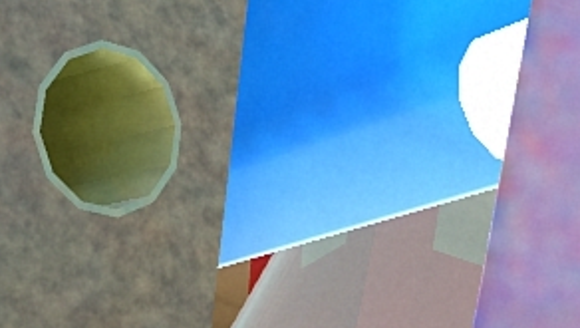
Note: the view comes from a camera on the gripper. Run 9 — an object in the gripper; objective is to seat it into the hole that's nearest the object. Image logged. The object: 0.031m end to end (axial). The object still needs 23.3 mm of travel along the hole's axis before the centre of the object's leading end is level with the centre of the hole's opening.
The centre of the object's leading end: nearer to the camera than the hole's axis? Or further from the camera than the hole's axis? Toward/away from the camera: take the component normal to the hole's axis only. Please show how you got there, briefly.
Leading end at (508, 97), hole at (109, 128)
Gap along the axis ≈ 23.3 mm
Pushed straight in, it lands at (189, 167)
Its miss has a component of 70.3 px further from the camera
Scale that way ≈ 15.88 px/mm
Offset = 70.3 / 15.88 = 4.4 mm
So: further

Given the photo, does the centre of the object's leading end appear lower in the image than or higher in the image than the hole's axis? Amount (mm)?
2.9 mm lower
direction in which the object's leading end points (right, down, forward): [-0.76, 0.32, 0.56]
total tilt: 6 degrees
